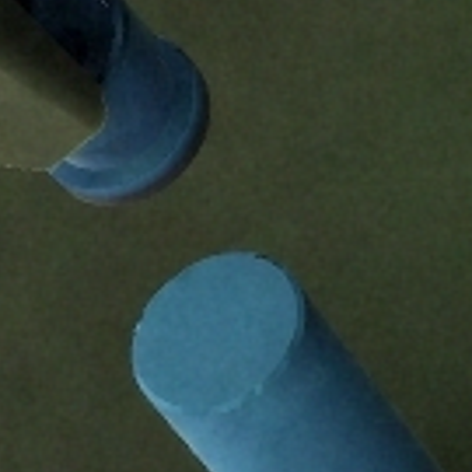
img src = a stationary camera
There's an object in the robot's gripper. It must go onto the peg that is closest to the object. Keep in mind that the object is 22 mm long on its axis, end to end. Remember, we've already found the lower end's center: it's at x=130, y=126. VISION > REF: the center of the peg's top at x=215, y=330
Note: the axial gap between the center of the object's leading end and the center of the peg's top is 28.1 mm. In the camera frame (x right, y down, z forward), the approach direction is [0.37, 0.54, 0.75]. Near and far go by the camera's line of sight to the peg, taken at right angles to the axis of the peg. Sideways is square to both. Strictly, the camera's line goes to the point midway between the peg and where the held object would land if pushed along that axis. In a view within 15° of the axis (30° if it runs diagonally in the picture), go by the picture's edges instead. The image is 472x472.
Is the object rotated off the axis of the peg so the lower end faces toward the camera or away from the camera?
away
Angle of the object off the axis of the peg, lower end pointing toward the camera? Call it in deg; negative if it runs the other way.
-6
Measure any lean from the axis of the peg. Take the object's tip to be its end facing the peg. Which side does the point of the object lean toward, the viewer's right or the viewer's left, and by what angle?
The viewer's right, 4°
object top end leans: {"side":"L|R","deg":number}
{"side":"L","deg":4}
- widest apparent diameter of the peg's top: 189 px
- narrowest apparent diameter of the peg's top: 145 px
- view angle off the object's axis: 36°
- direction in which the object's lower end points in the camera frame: [0.37, 0.43, 0.82]
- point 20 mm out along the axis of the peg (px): x=116, y=208
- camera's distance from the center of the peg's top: 41.1 cm
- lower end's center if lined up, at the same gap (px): x=74, y=156
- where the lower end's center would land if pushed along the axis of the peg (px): x=269, y=302
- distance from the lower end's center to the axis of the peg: 5.2 mm
